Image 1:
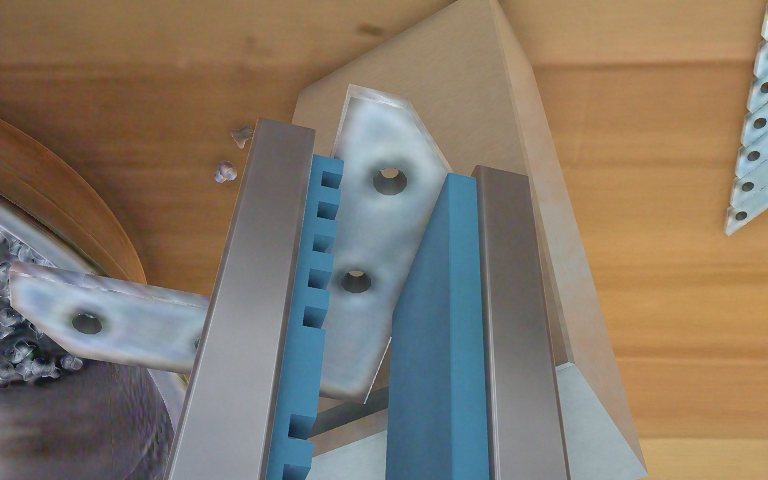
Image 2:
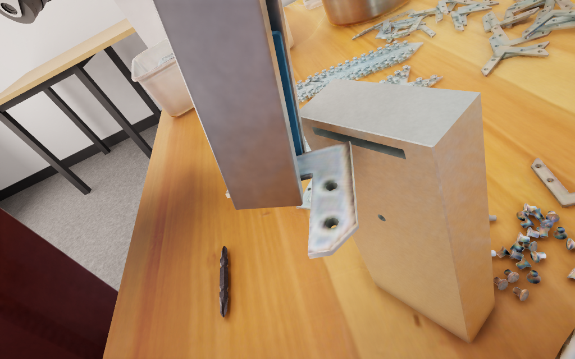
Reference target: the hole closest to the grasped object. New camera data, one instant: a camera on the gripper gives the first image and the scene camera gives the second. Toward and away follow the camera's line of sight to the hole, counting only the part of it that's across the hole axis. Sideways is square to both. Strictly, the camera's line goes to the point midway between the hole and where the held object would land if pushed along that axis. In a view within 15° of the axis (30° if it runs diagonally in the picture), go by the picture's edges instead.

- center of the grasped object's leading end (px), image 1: [365, 399]
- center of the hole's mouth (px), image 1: [368, 404]
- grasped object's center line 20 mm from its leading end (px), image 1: [280, 309]
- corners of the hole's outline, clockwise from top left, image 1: [251, 439], [501, 340], [504, 362], [247, 462]
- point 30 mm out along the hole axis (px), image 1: [230, 255]
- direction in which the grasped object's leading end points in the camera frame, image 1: [0.50, 0.66, 0.56]
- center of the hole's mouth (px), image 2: [353, 140]
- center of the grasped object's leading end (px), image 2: [350, 142]
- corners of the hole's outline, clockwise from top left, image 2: [311, 126], [403, 149], [406, 159], [314, 134]
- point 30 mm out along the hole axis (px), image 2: [294, 200]
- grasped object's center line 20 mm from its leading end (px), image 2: [309, 178]
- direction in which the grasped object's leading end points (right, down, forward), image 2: [0.72, -0.61, 0.32]
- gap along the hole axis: 1 mm
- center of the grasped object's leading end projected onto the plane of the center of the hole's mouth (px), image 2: [352, 140]
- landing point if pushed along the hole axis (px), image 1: [369, 404]

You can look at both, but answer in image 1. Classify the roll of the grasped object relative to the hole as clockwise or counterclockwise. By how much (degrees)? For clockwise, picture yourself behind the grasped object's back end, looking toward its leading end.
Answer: 0.5° counterclockwise

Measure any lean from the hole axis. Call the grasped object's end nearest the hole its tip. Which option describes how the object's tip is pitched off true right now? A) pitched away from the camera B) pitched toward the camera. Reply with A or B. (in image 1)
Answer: A

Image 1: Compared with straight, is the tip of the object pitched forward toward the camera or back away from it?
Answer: The tip is pitched back away from the camera.

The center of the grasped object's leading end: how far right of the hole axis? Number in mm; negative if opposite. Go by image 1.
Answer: 0
